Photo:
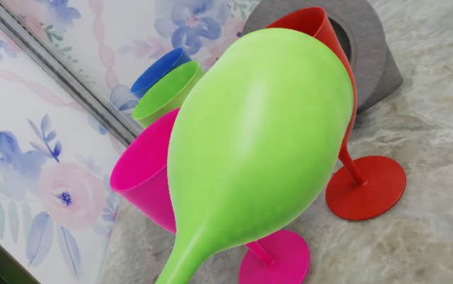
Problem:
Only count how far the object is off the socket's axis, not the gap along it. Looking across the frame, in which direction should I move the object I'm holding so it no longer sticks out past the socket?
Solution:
To the right.
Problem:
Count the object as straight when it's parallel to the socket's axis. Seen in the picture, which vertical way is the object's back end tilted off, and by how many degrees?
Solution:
Down, 14°
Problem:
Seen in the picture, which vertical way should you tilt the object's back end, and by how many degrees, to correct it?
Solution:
Up, 14°
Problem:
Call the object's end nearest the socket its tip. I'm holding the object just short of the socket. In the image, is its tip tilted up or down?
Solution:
Up
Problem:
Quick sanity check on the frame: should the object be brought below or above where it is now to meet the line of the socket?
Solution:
Above
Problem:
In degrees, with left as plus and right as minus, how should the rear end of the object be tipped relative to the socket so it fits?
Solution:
-6°
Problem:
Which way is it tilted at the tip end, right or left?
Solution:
right
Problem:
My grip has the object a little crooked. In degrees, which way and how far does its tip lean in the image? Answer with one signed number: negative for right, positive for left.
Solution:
-6°
